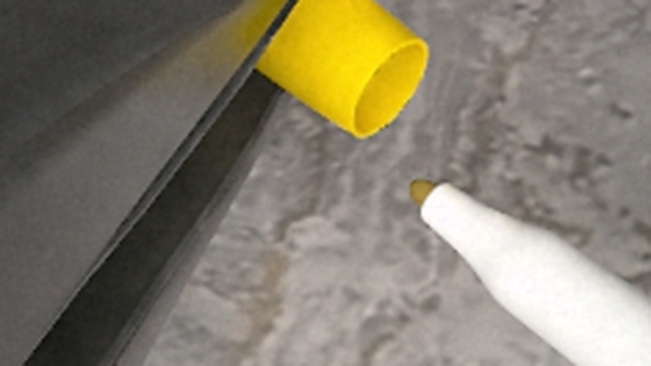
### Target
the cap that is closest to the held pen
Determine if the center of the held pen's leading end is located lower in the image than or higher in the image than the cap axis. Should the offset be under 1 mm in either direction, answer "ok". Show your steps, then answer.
Leading end at x=411, y=183, cap at x=390, y=89
Gap along the axis ≈ 6.4 mm
Pushed straight in, it lands at x=359, y=144
Its miss has a component of 62.5 px down in the image
Scale that way ≈ 10.72 px/mm
Offset = 62.5 / 10.72 = 5.8 mm
Final answer: lower

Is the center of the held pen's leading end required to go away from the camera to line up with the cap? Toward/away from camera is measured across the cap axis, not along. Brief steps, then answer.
Leading end at x=411, y=183, cap at x=390, y=89
Gap along the axis ≈ 6.4 mm
Pushed straight in, it lands at x=359, y=144
Its miss has a component of 7.7 px away from the camera
Scale that way ≈ 4.14 px/mm
Offset = 7.7 / 4.14 = 1.9 mm
Final answer: no

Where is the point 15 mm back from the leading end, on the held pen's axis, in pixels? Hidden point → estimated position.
x=540, y=278

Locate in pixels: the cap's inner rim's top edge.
x=421, y=47

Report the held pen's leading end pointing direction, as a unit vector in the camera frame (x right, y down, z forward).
[-0.74, -0.55, 0.38]

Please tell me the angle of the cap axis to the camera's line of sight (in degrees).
67°

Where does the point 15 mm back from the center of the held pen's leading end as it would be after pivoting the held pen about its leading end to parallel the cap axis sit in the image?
x=539, y=280

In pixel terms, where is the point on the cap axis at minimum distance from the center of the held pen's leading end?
x=443, y=127
